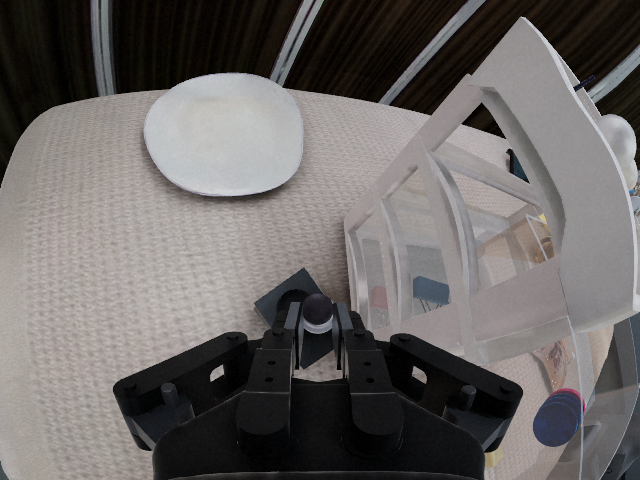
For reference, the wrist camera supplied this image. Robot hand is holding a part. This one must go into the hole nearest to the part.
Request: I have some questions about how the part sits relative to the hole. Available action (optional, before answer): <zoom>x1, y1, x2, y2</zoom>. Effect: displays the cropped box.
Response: <zoom>260, 250, 390, 380</zoom>
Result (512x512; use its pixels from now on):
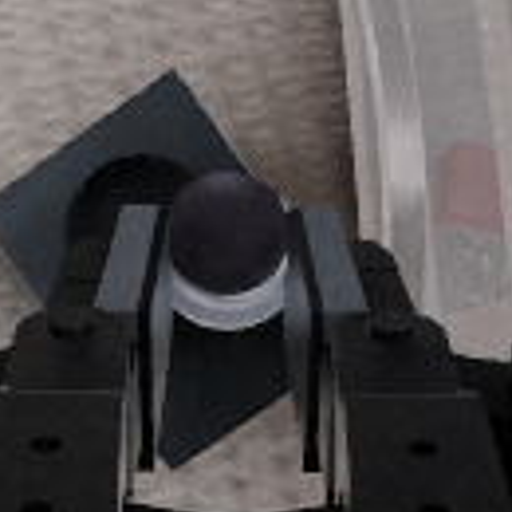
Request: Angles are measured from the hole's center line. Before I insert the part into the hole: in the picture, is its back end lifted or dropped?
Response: Lifted
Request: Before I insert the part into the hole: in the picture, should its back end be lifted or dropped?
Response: Dropped
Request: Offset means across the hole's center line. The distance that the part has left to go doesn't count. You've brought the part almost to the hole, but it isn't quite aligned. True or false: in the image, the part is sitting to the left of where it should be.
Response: False
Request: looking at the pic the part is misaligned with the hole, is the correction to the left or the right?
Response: to the left
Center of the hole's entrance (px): (142, 234)
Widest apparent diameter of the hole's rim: 160 px
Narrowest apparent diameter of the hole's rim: 155 px
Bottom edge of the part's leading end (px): (228, 330)
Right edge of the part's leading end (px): (303, 255)
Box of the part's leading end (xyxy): [153, 184, 303, 330]
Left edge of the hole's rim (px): (63, 232)
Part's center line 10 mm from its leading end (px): (229, 242)
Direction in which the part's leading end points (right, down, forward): [-0.02, 0.45, 0.89]
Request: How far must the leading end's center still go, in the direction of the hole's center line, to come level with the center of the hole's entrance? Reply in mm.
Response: Can't tell exactly when looking along the axis: probably 0 to 16 mm. A look from the side would help.
